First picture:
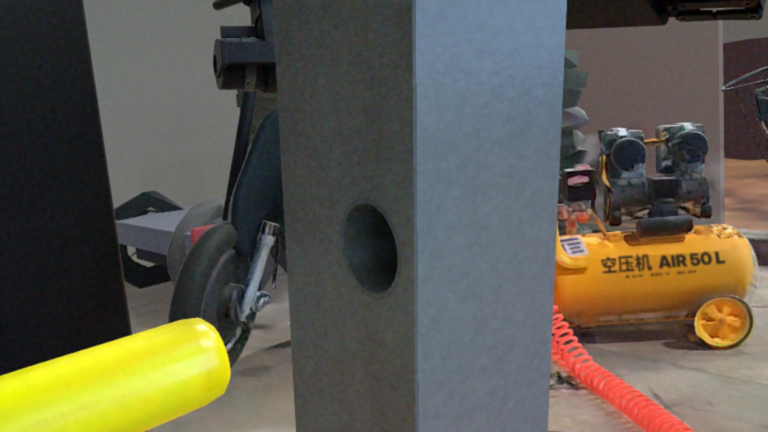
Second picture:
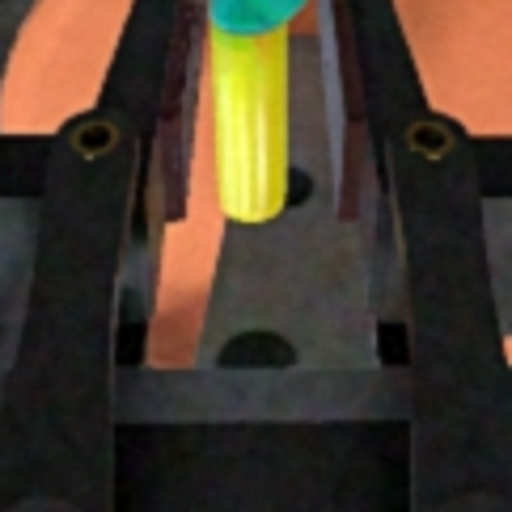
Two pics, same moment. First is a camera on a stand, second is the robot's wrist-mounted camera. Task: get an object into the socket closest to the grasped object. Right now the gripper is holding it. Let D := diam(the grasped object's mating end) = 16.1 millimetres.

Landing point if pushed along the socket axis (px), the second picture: [257, 319]
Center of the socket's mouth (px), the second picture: [256, 364]
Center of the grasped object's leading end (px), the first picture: [220, 352]
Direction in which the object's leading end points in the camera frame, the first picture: [0.80, -0.23, 0.56]
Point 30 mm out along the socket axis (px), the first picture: [235, 279]
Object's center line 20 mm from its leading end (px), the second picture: [251, 135]
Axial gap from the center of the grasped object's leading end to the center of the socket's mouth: 35 mm
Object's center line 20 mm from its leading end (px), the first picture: [106, 393]
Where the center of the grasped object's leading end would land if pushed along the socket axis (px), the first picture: [374, 306]
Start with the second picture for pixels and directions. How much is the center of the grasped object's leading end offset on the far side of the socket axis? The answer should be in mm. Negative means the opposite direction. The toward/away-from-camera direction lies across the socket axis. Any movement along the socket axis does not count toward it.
13
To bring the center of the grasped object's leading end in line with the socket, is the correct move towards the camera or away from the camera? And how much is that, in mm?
13 mm towards
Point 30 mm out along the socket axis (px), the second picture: [252, 265]
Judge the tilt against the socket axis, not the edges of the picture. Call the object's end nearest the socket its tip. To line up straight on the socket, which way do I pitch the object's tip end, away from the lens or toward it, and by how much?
Away from the lens, 4.3°
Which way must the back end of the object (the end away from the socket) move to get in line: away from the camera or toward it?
Toward it
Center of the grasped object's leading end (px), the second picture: [252, 209]
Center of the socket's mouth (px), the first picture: [369, 248]
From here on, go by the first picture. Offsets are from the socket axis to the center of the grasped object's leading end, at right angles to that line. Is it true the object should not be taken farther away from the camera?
Yes
